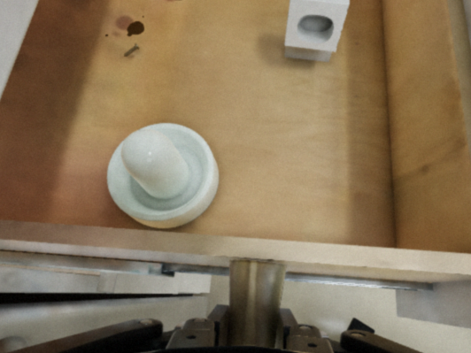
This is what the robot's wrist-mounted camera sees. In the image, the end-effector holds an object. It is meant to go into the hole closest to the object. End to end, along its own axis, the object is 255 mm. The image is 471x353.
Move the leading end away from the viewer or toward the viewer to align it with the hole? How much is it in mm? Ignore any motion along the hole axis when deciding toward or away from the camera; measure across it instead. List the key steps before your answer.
Leading end at (258,262), hole at (314,29)
Gap along the axis ≈ 227.9 mm
Pushed straight in, it lands at (295,44)
Its miss has a component of 16.8 px away from the viewer
Scale that way ≈ 1.2 px/mm
Offset = 16.8 / 1.2 = 14.0 mm
So: toward, 14.0 mm
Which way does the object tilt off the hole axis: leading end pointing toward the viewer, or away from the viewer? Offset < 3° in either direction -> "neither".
toward
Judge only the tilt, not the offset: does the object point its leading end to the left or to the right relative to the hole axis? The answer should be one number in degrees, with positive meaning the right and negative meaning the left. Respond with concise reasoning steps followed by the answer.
Leading end at (258,262)
30 mm back along its center line: (253,317)
If it were straight, that would be at (249,316)
The difference has a component of 3.5 px to the right
At about 1.88 px/mm, that's 3.5 / 1.88 = 1.9 mm
Its rear end leans asin(1.9 / 30) = 4° that way, so its leading end points to the left
So: -4
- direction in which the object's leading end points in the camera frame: [0.10, -0.96, 0.25]
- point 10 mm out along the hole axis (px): (314,35)
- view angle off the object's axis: 83°
